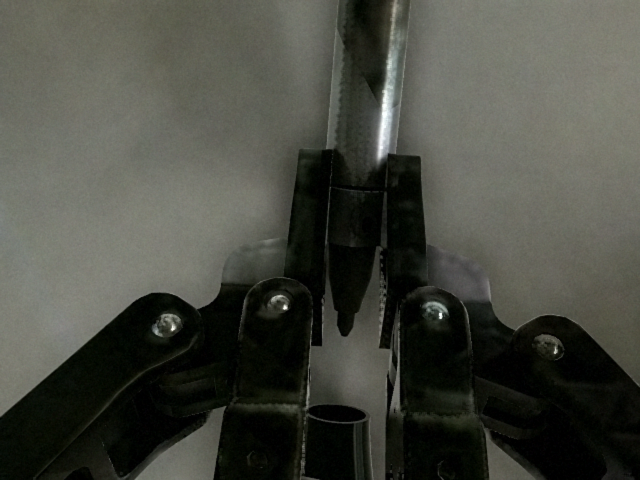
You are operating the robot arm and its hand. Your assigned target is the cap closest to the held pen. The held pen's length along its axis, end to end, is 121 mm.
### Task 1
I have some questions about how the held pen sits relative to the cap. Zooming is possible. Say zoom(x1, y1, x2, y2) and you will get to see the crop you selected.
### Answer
zoom(220, 200, 490, 470)
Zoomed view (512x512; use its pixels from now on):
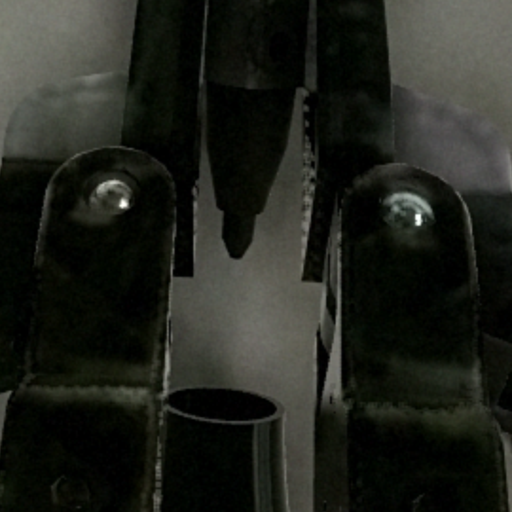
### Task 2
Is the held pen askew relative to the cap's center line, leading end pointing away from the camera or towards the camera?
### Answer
Away
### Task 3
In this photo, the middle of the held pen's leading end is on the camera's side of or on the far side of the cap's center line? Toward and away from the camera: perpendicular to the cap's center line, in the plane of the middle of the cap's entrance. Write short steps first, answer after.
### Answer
Leading end at (235, 259), cap at (221, 404)
Gap along the axis ≈ 17.5 mm
Pushed straight in, it lands at (224, 397)
Its miss has a component of 6.5 px away from the camera
Scale that way ≈ 2.27 px/mm
Offset = 6.5 / 2.27 = 2.9 mm
So: Far side
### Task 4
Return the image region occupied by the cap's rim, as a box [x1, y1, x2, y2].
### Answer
[165, 388, 276, 421]
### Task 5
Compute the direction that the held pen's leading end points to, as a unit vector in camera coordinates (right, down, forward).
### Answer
[-0.08, 0.97, 0.23]
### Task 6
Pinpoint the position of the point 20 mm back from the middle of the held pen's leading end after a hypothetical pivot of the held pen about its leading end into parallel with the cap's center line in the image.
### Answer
(249, 98)
